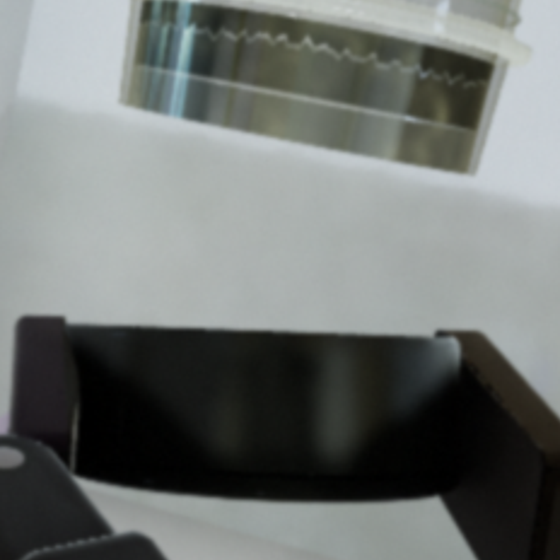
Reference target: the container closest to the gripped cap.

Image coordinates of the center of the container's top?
(292, 138)
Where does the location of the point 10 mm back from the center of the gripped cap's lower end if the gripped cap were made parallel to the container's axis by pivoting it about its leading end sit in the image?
(239, 399)
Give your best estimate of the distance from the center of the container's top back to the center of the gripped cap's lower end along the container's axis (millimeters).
27.5 mm
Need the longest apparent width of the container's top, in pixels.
365 px
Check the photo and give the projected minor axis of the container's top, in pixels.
8 px
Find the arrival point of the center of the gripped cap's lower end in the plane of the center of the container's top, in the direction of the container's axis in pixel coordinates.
(293, 138)
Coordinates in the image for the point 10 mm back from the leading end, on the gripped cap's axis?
(253, 403)
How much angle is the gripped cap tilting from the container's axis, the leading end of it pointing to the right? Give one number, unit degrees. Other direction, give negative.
-11
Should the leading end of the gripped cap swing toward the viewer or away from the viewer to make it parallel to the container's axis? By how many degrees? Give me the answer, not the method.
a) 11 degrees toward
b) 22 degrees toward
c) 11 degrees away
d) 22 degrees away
a
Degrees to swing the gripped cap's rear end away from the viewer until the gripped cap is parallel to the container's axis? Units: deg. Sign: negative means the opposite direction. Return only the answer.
11
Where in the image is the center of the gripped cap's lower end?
(254, 330)
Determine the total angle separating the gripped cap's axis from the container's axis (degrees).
15 degrees
